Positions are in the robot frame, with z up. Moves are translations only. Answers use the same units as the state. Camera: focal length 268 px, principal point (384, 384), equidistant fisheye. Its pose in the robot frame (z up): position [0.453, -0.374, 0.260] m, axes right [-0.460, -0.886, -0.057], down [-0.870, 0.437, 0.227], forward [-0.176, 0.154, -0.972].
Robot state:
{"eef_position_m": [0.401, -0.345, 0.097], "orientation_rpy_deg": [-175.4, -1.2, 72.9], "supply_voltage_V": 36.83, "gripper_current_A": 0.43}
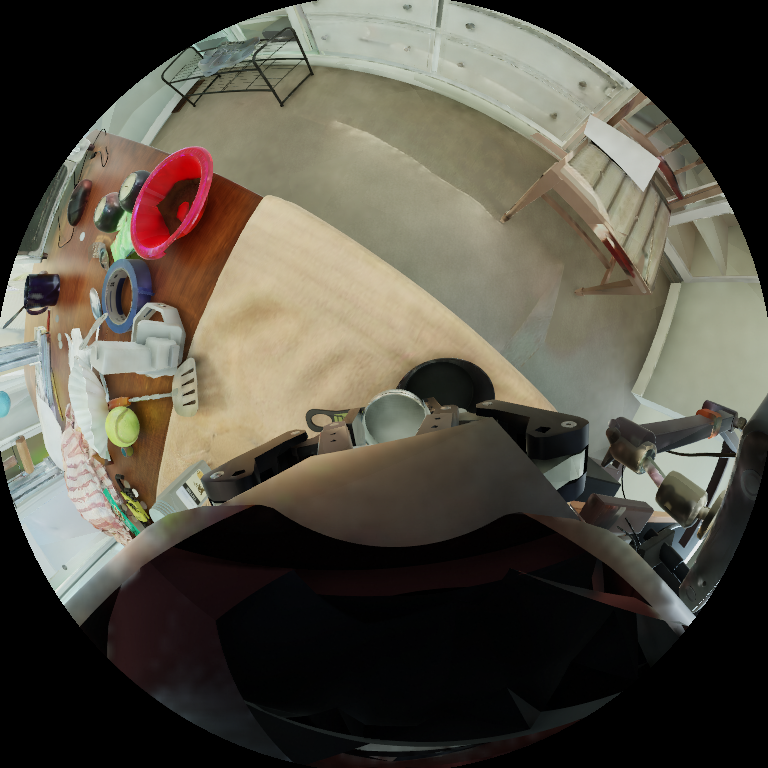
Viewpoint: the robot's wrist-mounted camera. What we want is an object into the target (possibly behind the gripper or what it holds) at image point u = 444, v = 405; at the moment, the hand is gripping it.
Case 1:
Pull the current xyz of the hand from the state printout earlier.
[0.401, -0.345, 0.097]
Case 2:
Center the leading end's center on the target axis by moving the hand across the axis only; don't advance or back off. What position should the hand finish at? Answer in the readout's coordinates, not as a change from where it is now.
[0.376, -0.378, 0.097]
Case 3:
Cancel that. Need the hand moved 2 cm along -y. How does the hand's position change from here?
[0.000, -0.020, 0.000]
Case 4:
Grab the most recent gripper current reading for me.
0.43 A
